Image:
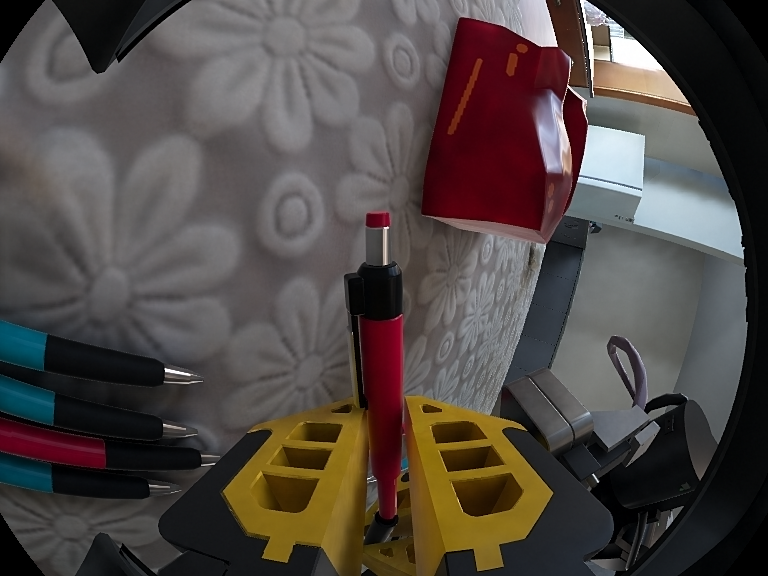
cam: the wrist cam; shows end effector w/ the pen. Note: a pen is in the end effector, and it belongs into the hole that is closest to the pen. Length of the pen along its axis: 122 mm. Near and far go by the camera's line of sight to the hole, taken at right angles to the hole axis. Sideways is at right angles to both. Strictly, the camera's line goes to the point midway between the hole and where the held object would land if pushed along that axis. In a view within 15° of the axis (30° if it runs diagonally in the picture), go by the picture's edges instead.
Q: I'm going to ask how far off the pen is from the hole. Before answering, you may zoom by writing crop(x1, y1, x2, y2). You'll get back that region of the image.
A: crop(340, 460, 440, 560)
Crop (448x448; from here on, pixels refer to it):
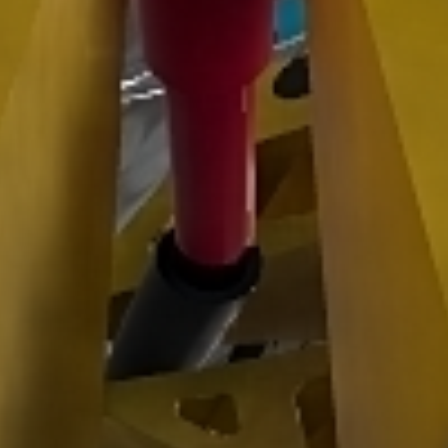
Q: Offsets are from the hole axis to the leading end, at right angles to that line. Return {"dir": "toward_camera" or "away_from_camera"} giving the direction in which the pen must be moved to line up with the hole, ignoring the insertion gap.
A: {"dir": "toward_camera"}
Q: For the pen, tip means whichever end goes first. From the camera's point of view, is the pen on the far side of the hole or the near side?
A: The far side
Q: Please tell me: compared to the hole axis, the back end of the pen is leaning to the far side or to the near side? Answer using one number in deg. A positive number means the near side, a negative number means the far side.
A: 5
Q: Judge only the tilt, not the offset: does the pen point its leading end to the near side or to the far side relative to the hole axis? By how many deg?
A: Far side, 5°
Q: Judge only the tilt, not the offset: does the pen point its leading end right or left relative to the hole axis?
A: Right
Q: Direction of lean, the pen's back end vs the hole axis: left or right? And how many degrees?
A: Left, 12°
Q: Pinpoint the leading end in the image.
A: [214, 234]
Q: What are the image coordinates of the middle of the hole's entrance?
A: [209, 259]
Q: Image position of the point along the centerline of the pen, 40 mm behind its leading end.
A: [205, 9]
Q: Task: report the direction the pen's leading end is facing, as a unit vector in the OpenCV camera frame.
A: [0.03, 0.93, 0.36]
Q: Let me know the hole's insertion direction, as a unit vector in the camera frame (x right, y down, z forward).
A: [-0.20, 0.91, 0.35]
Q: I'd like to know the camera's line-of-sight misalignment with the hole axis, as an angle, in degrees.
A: 29°
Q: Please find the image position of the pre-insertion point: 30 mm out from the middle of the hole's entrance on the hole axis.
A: [286, 111]
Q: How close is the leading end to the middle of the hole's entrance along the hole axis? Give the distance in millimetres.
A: 1.9 mm
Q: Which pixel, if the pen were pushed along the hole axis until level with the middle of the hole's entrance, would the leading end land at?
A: [210, 241]
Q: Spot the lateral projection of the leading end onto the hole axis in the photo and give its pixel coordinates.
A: [213, 251]
